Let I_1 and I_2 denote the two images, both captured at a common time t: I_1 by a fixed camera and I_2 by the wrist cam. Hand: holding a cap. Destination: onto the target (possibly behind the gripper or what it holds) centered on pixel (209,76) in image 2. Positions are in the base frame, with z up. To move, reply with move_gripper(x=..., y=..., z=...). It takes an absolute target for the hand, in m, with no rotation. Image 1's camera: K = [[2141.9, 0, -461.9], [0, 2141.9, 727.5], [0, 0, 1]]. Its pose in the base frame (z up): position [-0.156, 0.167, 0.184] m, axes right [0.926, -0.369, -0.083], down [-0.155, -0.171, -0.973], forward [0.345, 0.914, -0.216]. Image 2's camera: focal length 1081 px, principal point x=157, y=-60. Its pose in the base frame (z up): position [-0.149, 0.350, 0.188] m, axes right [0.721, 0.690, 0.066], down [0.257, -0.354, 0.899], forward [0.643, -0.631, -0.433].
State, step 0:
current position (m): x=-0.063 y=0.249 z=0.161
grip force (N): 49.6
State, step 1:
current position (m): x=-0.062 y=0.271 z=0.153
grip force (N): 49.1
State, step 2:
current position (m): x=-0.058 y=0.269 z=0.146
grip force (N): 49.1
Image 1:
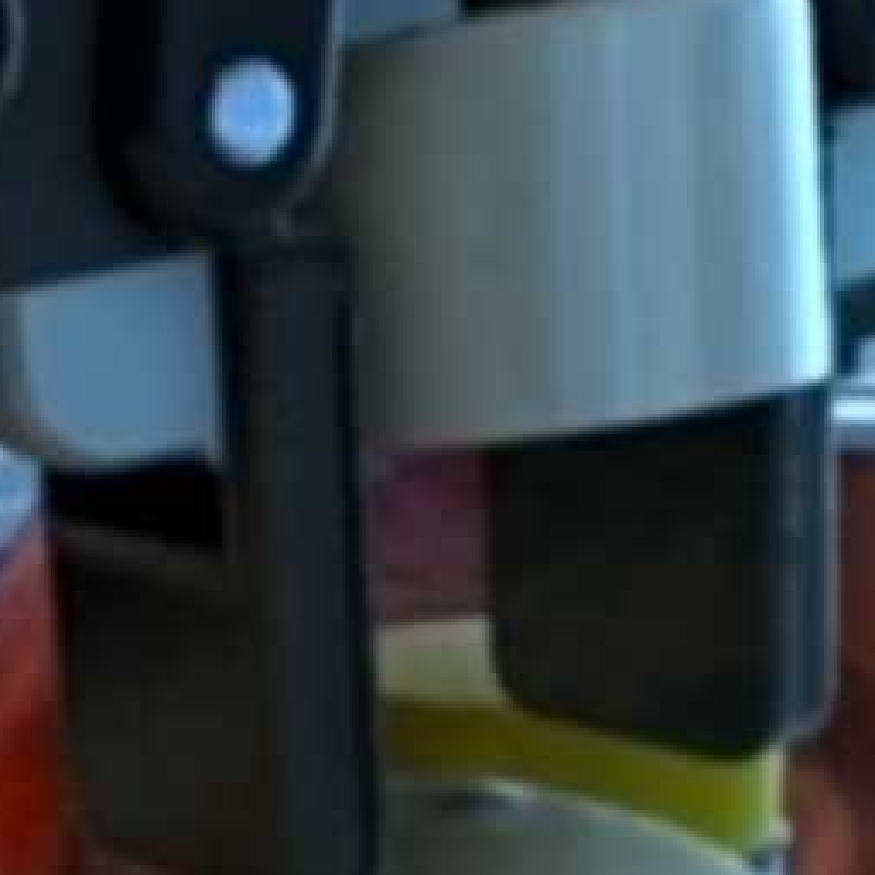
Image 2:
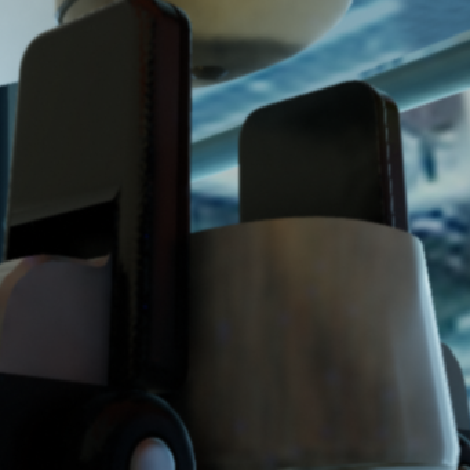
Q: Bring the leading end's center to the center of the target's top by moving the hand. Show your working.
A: Now at x=-0.058 y=0.269 z=0.146
Move by x=0.003 y=-0.002 z=-0.024
x: -0.058 + 0.003 = -0.055
y: 0.269 - 0.002 = 0.267
z: 0.146 - 0.024 = 0.122
=> move_gripper(x=-0.055, y=0.267, z=0.122)
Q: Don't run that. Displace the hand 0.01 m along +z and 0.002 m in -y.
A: move_gripper(x=-0.058, y=0.267, z=0.156)
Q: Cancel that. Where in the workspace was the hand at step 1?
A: x=-0.062 y=0.271 z=0.153
